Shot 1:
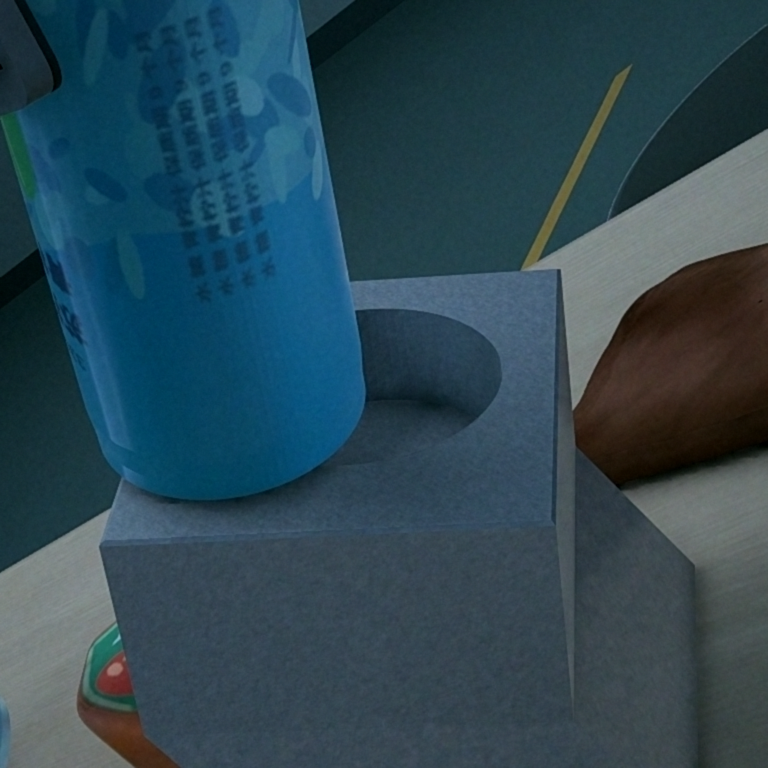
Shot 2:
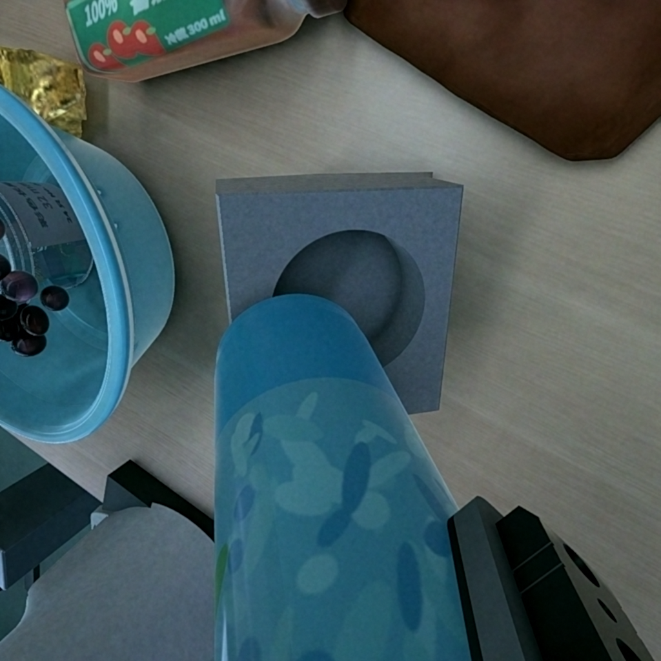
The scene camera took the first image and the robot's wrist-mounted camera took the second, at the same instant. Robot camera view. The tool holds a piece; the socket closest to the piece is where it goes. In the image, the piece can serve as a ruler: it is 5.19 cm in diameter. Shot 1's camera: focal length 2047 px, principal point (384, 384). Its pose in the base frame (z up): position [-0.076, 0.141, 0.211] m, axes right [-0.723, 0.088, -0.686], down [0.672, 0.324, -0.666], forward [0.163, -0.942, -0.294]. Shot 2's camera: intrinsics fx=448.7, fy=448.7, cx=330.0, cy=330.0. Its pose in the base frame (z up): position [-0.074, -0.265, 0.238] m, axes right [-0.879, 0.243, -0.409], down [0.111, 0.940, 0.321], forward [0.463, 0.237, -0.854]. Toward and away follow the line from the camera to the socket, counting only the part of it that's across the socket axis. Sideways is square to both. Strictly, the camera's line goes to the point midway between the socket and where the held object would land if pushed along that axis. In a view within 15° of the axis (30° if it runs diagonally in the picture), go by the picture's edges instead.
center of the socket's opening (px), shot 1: (358, 382)
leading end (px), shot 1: (231, 408)
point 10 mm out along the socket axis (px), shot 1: (351, 338)
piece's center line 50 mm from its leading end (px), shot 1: (179, 188)
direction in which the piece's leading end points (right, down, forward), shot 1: [0.13, 0.77, 0.63]
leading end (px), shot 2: (292, 360)
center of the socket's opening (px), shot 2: (350, 309)
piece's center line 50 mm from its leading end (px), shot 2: (321, 471)
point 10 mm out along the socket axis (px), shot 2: (358, 320)
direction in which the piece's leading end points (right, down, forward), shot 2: [-0.22, -0.51, 0.84]
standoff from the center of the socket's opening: 5.0 mm
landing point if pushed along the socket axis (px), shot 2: (290, 353)
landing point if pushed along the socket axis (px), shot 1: (235, 430)

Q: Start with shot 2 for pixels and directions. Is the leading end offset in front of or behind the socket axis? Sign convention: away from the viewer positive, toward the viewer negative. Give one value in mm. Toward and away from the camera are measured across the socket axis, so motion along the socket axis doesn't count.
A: +4.5

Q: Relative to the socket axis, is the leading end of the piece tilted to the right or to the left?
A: right

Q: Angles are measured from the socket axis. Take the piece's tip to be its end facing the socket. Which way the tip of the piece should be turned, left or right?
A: It should be turned to the left.

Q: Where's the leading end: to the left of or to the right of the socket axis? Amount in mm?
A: left, 26.1 mm

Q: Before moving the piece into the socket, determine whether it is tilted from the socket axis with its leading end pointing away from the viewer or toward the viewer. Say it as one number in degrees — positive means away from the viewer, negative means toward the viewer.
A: -6
